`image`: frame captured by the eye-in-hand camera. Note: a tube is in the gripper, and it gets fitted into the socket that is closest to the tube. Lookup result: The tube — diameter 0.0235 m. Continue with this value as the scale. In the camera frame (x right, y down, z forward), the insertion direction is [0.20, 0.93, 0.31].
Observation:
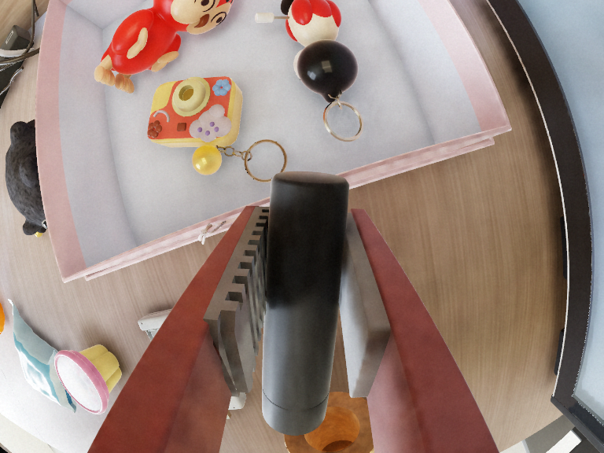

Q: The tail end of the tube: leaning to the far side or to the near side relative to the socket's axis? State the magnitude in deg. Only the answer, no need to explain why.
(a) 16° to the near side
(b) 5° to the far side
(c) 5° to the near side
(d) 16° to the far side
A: c

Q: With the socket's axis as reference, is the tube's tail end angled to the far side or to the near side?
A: near side

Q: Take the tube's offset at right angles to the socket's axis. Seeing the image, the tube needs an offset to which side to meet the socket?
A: The right

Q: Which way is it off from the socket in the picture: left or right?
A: Left

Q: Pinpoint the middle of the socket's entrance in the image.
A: (331,428)

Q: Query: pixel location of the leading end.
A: (294,410)

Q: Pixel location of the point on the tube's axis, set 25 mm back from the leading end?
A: (297,369)

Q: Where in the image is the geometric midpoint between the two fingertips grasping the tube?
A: (304,241)

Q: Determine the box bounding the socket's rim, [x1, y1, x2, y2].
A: [303, 406, 359, 452]

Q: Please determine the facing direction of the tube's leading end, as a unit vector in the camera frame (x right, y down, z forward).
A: [-0.06, 0.94, 0.33]

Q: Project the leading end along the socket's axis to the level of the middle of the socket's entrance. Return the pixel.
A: (305,435)
